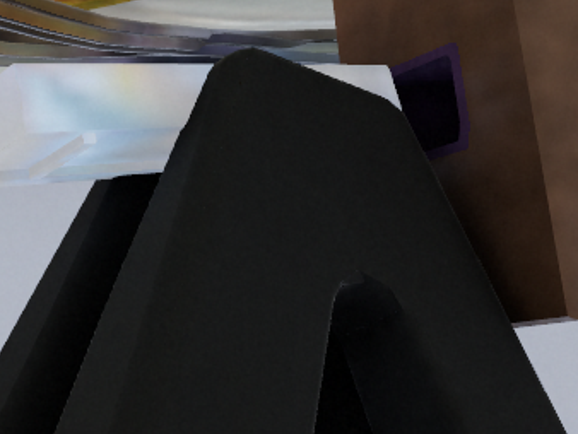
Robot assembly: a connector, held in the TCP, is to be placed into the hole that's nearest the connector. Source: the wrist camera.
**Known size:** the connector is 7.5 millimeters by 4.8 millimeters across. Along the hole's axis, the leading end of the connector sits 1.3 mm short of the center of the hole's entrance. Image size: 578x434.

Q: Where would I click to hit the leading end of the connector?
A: (368, 113)
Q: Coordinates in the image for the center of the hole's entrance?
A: (419, 109)
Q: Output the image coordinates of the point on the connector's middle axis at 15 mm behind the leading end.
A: (210, 119)
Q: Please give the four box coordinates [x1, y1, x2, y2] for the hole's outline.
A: [380, 53, 462, 162]
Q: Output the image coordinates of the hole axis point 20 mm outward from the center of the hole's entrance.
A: (158, 110)
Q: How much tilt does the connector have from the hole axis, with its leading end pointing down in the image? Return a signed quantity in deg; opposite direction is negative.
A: -1
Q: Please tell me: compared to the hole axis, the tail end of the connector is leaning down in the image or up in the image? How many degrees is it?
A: 1° down
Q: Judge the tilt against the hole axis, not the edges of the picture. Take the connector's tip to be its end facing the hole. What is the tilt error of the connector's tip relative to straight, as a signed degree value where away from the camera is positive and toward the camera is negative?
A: +13°
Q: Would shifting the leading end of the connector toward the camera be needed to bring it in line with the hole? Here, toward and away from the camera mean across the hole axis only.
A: yes
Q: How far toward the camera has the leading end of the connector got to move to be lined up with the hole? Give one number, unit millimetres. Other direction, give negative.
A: +4.5
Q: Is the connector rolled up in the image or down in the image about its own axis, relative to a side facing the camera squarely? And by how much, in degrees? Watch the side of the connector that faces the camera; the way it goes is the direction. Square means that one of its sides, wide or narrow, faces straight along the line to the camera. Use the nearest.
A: 19° up
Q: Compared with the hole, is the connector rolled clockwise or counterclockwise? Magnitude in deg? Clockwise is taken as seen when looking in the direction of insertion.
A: 9° counterclockwise
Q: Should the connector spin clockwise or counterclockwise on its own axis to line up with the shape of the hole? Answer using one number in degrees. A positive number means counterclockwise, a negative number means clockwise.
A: -9
